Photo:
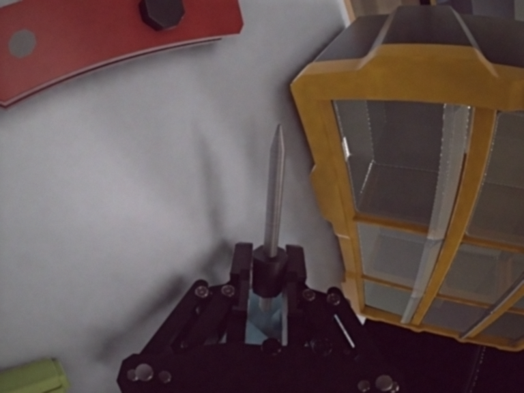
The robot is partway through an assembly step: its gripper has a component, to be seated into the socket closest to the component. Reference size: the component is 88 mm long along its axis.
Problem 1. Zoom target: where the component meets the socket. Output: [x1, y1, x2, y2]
[180, 190, 330, 340]
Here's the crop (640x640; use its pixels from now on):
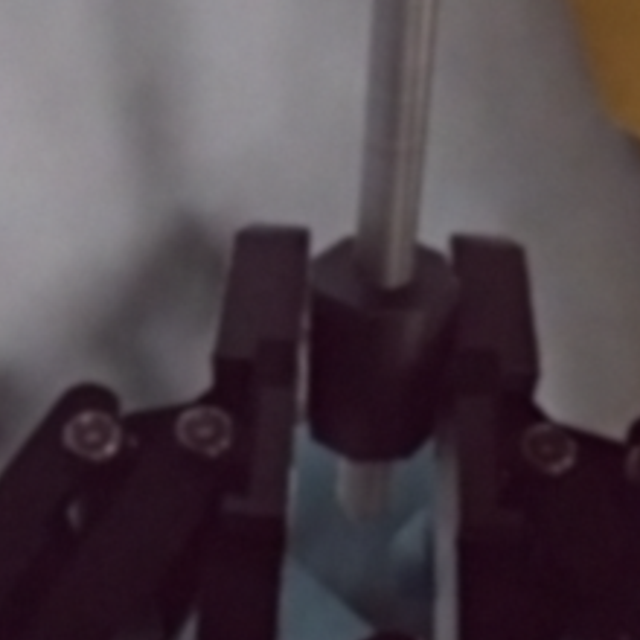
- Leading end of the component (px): [362, 513]
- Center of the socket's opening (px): [466, 553]
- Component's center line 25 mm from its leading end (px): [376, 349]
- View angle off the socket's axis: 42°
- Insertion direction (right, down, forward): [0.08, 0.93, 0.35]
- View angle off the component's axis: 44°
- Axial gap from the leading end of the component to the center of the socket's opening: 5 mm
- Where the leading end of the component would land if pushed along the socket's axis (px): [365, 540]

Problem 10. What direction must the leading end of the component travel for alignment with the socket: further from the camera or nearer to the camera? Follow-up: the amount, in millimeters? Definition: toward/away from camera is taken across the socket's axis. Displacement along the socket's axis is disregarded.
4 mm nearer

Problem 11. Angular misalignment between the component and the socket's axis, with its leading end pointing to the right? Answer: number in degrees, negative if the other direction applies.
-8

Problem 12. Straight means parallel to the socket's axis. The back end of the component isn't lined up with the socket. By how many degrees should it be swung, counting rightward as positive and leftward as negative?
-8°
